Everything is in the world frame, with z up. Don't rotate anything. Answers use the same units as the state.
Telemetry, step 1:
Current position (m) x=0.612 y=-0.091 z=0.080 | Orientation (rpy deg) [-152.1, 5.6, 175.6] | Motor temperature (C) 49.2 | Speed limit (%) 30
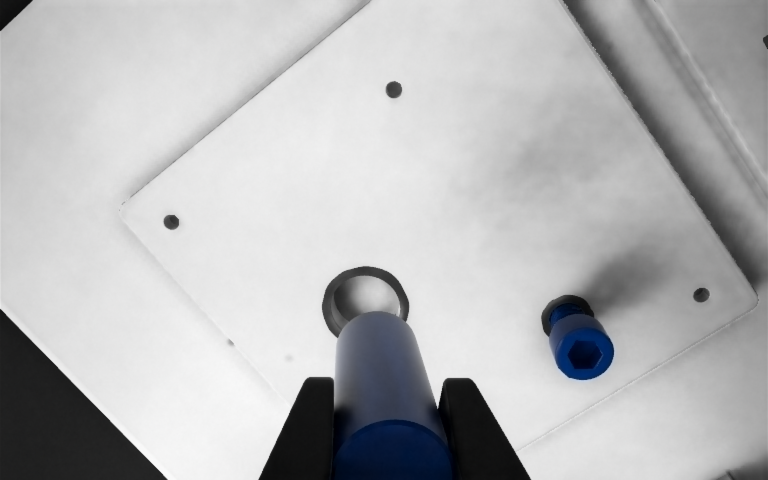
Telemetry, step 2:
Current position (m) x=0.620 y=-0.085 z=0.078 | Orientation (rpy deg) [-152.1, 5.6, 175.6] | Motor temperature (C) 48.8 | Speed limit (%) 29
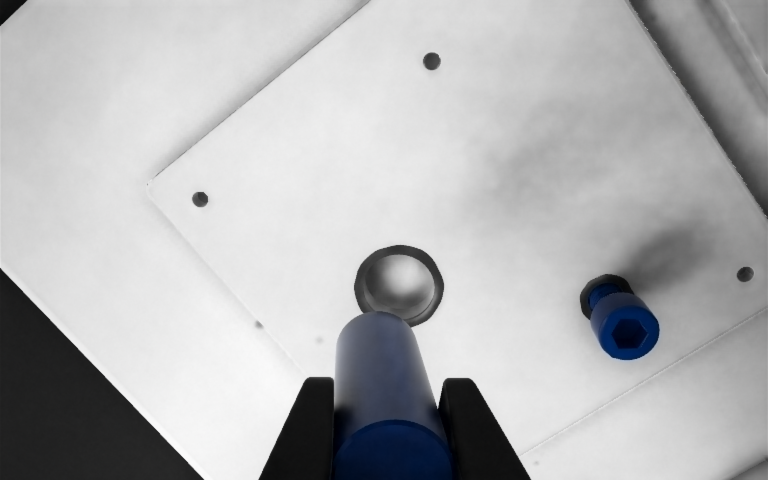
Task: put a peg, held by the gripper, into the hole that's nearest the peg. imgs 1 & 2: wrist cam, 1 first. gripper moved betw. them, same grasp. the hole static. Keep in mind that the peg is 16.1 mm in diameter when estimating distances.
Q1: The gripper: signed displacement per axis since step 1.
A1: x=0.008 y=0.006 z=-0.002
